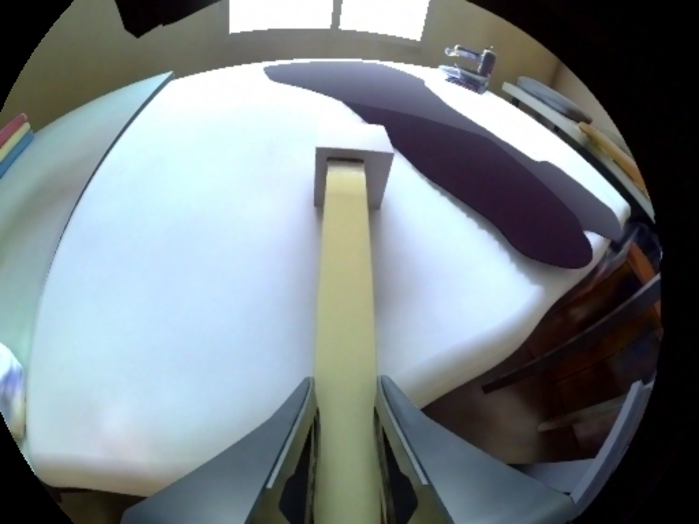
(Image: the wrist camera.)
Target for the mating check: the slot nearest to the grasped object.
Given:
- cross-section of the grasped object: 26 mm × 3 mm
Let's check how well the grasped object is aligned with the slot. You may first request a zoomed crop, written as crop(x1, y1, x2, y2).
crop(260, 110, 400, 250)
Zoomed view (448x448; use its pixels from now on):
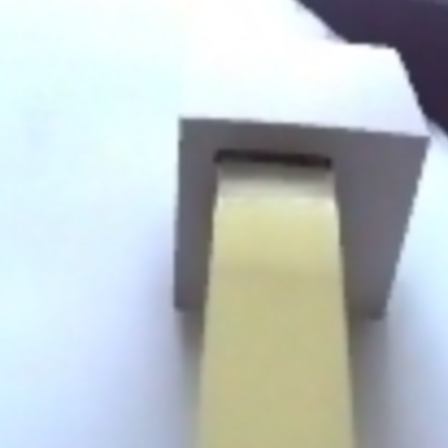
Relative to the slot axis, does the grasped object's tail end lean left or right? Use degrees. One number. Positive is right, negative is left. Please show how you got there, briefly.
Leading end at (276, 169)
50 mm back along its center line: (275, 319)
If it were straight, that would be at (290, 314)
The difference has a component of 15.3 px left
At about 5.43 px/mm, that's 15.3 / 5.43 = 2.8 mm
Its tail end leans asin(2.8 / 50) = 3° that way, so its leading end points right
Final answer: -3
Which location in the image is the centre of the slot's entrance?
(273, 160)
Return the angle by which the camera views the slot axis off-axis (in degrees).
31 degrees
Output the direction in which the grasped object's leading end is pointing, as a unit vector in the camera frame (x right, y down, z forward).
[0.00, -0.82, 0.58]
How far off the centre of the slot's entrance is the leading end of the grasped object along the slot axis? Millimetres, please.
4.3 mm
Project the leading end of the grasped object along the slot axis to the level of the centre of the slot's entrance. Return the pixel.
(276, 160)
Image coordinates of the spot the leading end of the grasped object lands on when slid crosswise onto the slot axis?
(274, 170)
